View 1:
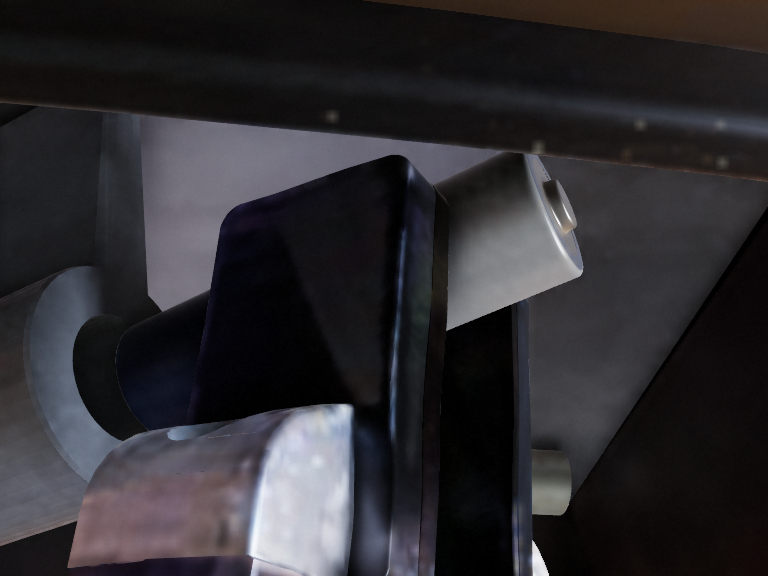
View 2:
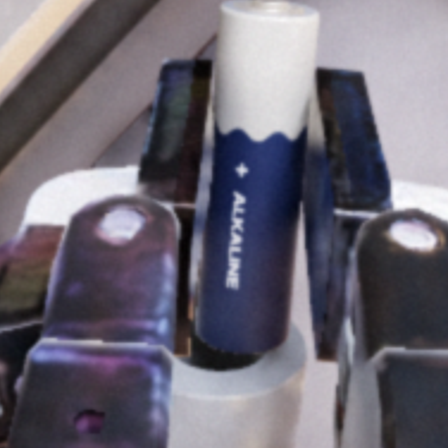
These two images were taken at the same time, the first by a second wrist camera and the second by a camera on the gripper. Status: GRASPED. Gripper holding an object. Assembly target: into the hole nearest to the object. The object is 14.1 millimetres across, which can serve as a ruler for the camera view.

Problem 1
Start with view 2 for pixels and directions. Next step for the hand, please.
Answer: Tilt the object's rear end 3° to the near side, pivoting on its leading end. Shift the object 3.5 mm left. Then guide it straight in.
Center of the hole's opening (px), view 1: [122, 377]
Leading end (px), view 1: [156, 382]
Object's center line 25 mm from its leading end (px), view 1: [342, 301]
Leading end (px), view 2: [242, 331]
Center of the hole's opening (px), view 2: [217, 342]
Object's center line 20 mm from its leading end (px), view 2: [253, 204]
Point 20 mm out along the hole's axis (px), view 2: [228, 217]
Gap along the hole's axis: 1.9 mm
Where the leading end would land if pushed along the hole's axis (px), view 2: [241, 342]
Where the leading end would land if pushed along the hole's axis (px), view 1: [143, 387]
